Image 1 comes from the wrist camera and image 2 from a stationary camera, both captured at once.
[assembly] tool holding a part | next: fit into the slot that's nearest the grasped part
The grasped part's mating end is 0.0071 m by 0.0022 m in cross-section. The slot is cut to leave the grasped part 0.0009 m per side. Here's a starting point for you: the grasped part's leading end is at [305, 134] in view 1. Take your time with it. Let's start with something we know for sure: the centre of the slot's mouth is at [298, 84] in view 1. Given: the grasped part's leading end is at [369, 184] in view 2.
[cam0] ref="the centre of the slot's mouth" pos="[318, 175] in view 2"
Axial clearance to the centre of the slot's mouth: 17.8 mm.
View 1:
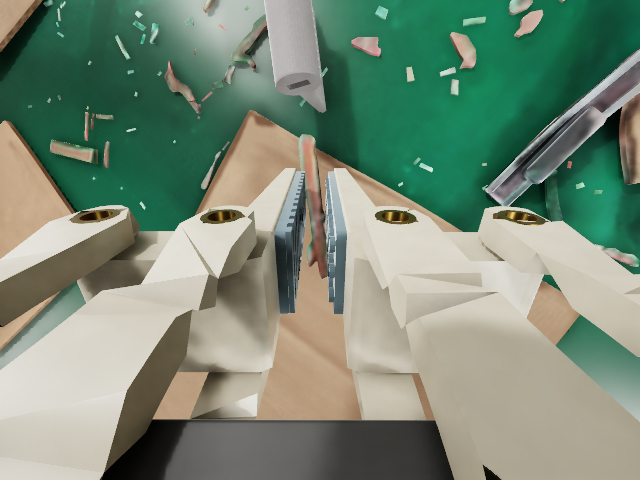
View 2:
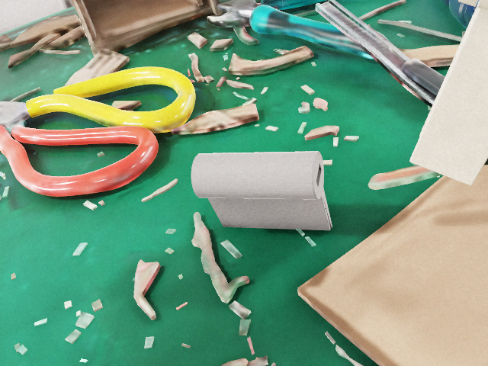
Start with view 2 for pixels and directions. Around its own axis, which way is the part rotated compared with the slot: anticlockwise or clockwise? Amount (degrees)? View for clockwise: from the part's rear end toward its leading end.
clockwise, 9°
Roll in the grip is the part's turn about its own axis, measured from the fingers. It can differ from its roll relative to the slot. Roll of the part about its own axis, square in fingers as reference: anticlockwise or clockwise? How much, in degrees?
anticlockwise, 10°
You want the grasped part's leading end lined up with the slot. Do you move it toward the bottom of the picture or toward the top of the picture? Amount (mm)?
up, 3.1 mm
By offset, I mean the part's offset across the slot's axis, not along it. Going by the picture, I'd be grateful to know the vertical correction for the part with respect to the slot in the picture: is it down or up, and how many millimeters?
Up, 3.1 mm
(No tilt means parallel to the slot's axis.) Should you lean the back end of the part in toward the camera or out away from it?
away
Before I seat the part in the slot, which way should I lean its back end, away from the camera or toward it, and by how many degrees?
Away from the camera, by 8 degrees.
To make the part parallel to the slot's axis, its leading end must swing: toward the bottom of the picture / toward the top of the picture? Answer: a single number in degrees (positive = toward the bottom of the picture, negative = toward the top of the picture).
-13
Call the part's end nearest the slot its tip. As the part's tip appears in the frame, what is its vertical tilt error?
Tip tilted down
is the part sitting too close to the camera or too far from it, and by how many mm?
too far from the camera, 2.1 mm
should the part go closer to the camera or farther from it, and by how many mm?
closer to the camera, 2.1 mm
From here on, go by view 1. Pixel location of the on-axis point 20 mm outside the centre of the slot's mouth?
[305, 137]
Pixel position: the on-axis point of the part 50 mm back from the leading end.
[321, 257]
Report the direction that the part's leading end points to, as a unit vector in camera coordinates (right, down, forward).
[-0.12, -0.97, 0.20]
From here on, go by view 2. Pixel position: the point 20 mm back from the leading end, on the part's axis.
[425, 171]
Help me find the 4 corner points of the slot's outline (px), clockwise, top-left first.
[319, 162], [321, 169], [318, 188], [316, 181]
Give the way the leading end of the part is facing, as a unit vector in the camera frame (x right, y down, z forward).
[-0.86, 0.22, 0.46]
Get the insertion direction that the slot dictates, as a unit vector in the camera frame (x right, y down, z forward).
[-0.94, 0.00, 0.35]
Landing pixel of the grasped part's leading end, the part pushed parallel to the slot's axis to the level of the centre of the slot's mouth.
[320, 183]
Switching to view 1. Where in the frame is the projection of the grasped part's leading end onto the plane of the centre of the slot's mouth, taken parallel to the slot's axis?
[299, 89]
